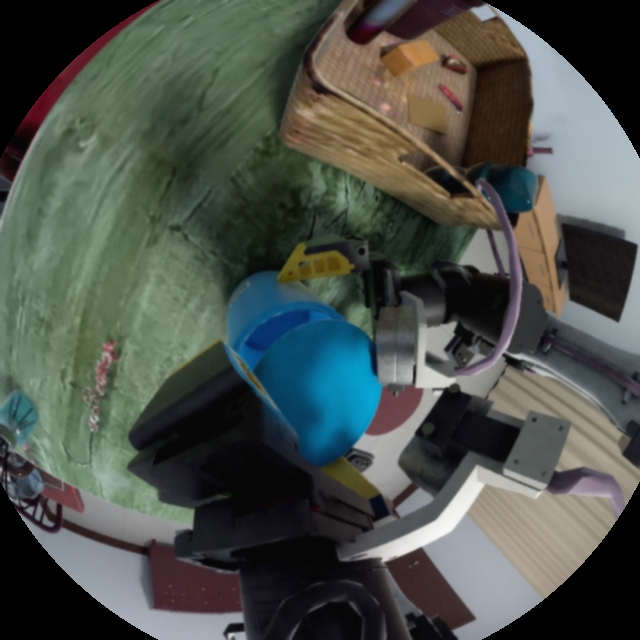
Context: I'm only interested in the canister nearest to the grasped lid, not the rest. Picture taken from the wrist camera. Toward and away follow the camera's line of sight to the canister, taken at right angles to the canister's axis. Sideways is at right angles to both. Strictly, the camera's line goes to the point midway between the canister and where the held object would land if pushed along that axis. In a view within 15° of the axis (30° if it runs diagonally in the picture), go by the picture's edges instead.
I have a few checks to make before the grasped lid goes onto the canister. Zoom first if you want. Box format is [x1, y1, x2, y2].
[160, 180, 470, 490]
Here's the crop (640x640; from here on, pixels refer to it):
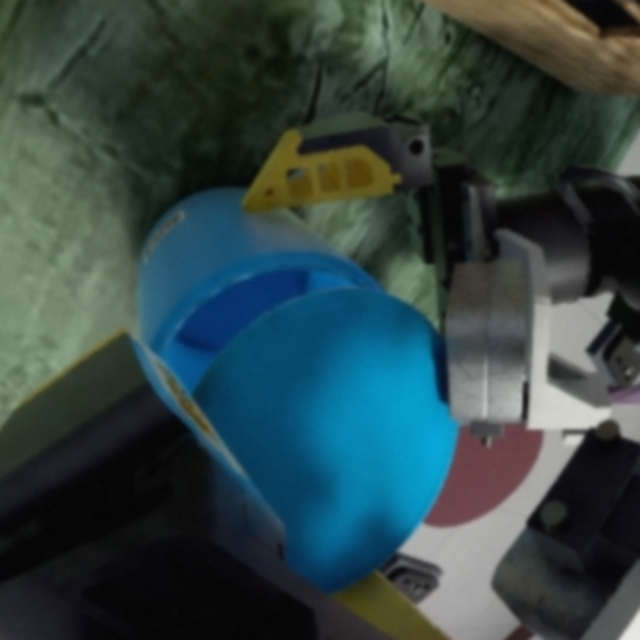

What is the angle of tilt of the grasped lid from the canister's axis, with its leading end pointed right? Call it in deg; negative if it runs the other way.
-18

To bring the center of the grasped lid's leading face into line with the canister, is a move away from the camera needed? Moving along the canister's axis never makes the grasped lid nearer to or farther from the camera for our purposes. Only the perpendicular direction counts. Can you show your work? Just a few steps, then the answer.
Leading end at (333, 456), canister at (284, 387)
Gap along the axis ≈ 35.1 mm
Pushed straight on, it lands at (297, 393)
Its miss has a component of 11.7 px away from the camera
Scale that way ≈ 2.3 px/mm
Offset = 11.7 / 2.3 = 5.1 mm
Answer: No

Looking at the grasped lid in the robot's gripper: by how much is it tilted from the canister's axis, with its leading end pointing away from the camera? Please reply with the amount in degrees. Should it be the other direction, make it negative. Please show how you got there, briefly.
Leading end at (333, 456)
10 mm back along its center line: (354, 469)
If it were straight, that would be at (346, 478)
The difference has a component of 2.4 px toward the camera
At about 2.33 px/mm, that's 2.4 / 2.33 = 1.0 mm
Its rear end leans asin(1.0 / 10) = 6° that way, so its leading end points away from the camera
Answer: 6

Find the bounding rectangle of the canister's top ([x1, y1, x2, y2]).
[152, 263, 401, 484]

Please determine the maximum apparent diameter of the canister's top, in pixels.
258

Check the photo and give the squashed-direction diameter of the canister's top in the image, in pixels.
211

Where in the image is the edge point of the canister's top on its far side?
(329, 466)

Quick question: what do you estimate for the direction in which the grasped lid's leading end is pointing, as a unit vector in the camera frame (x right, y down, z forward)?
[-0.57, -0.12, 0.81]

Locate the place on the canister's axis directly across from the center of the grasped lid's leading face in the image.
(318, 450)
